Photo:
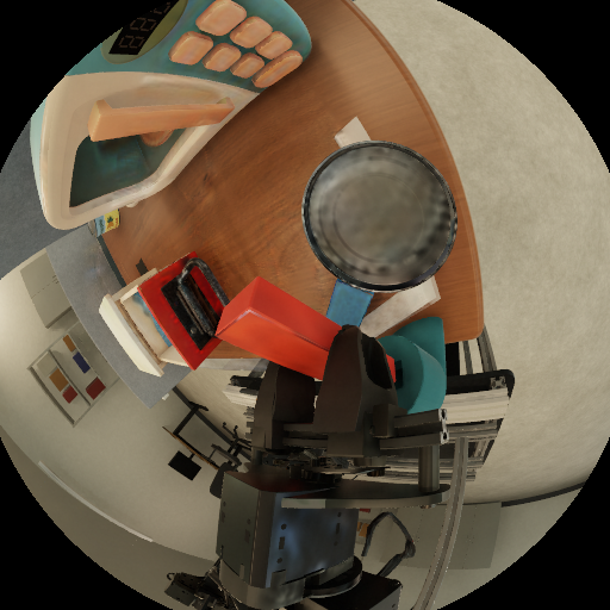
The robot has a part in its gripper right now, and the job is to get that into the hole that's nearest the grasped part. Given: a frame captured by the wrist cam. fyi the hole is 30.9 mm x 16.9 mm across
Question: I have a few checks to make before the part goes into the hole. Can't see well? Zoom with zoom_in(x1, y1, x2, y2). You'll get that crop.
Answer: zoom_in(210, 220, 490, 500)
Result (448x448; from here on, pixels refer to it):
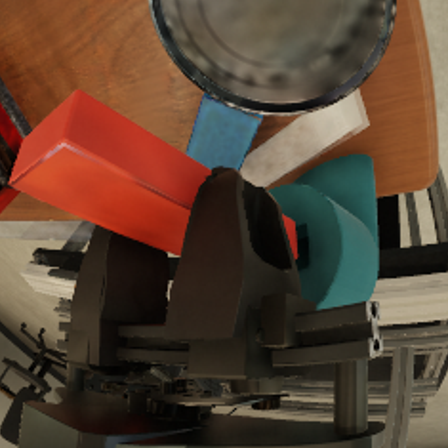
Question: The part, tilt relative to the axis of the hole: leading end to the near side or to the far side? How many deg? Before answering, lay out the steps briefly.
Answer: If it were straight, the part would be seen about 41° from end-on
It's seen about 36° from end-on
Its back end leans 41 - 36 = 5° to the near side, so its leading end points to the far side
Answer: far side, 5°
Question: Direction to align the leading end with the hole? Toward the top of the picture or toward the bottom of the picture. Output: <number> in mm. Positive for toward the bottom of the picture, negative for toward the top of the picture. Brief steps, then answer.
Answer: Leading end at (263, 249), hole at (273, 254)
Gap along the axis ≈ 6.8 mm
Pushed straight in, it lands at (274, 254)
Its miss has a component of 0.9 px toward the top of the picture
Scale that way ≈ 2.68 px/mm
Offset = 0.9 / 2.68 = 0.3 mm
Answer: 0.3
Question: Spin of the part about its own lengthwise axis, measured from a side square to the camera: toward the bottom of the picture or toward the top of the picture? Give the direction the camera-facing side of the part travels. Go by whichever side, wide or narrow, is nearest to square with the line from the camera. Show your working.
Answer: Across its leading end, its midline runs from (262, 231) to (263, 268)
Square to the camera, that would run from (271, 231) to (254, 267)
So it's rolled about 33° toward the top of the picture
Answer: up
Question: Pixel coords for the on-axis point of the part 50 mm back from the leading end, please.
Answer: (162, 202)
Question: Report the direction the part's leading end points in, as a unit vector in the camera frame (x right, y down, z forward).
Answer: [0.74, 0.45, 0.50]
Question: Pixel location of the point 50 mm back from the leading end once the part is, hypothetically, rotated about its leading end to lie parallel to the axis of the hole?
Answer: (153, 202)
